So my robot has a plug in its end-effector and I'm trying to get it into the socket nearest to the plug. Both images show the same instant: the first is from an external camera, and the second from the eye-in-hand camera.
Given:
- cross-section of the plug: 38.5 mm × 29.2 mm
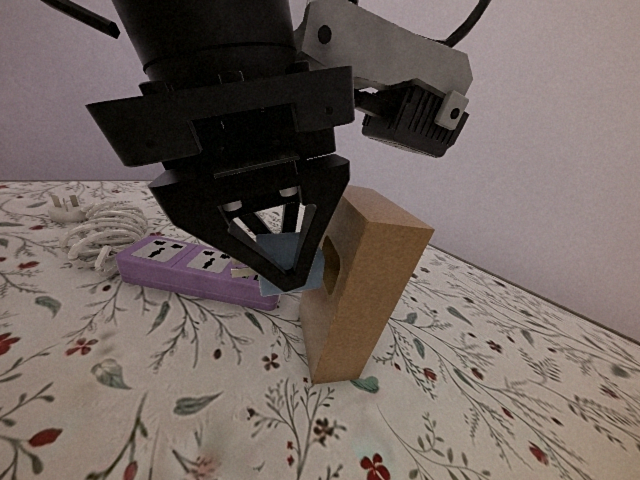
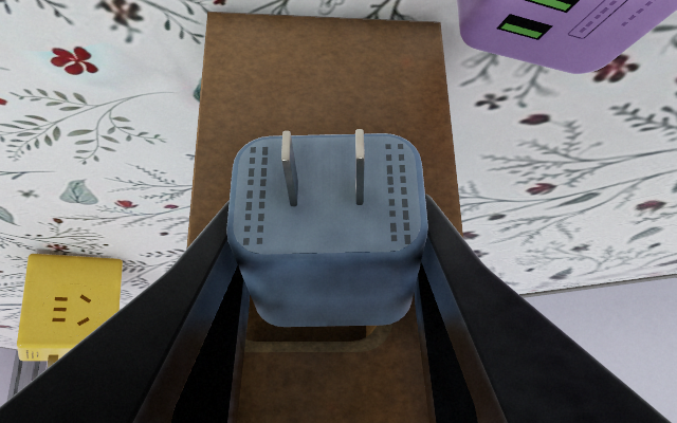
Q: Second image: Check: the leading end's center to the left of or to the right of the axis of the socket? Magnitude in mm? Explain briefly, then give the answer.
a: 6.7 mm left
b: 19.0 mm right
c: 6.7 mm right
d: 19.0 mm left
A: Leading end at (333, 272), socket at (304, 284)
Gap along the axis ≈ 7.7 mm
Pushed straight in, it lands at (330, 280)
Its miss has a component of 25.4 px to the right
Scale that way ≈ 3.8 px/mm
Offset = 25.4 / 3.8 = 6.7 mm
Answer: c

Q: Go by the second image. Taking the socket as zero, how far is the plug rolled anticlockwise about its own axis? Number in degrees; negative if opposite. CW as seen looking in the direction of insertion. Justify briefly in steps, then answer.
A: Across its leading end, its midline runs from (257, 273) to (409, 270)
Matched to the socket, that would run from (257, 274) to (409, 270)
So it's rolled about 1° clockwise
Answer: -1

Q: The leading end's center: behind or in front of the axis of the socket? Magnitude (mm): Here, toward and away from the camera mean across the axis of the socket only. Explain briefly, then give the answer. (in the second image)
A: The second image: leading end at (333, 272), socket at (304, 284)
The first image: leading end at (315, 258), socket at (328, 263)
Let g be the gap along the axis, d the offset away from the second image's camera, and s the offset to the right in the second image
s ≈ 6.7 mm
In the second image it looks 3.7 mm out along the axis: 0.28 g + 0.96 d - 0.07 s = 3.7
In the first image it looks 9.4 mm out along the axis: 0.94 g + 0.24 d + 0.24 s = 9.4
Solving: g = 7.8 mm, d = 2.1 mm
Answer: 2.1 mm behind

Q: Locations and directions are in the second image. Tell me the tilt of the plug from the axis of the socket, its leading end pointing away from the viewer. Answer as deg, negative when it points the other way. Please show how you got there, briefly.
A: If it were straight, the plug would be seen about 18° from end-on
It's seen about 24° from end-on
Its rear end leans 24 - 18 = 6° away from the viewer, so its leading end points toward the viewer
Answer: -6

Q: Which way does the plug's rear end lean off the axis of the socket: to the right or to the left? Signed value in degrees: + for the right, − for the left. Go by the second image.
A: -7

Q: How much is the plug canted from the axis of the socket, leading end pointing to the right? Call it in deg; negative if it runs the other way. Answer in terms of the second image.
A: 7
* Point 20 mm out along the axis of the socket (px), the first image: (299, 262)
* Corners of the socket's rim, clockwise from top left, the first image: (326, 231), (342, 262), (330, 300), (317, 264)
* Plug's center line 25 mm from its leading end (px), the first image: (279, 262)
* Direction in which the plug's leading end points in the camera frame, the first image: [0.94, -0.07, 0.33]
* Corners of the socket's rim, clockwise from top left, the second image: (231, 229), (376, 231), (381, 341), (225, 341)
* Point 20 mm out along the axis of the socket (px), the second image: (307, 260)
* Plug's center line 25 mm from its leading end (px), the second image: (329, 225)
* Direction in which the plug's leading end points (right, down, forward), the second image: [0.02, 0.49, 0.87]
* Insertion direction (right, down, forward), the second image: [-0.08, 0.39, 0.92]
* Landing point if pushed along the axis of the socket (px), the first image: (325, 259)

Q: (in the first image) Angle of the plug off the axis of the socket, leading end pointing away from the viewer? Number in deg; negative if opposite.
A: 1

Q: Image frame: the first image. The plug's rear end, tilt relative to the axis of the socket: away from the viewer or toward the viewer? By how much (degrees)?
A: 1° toward
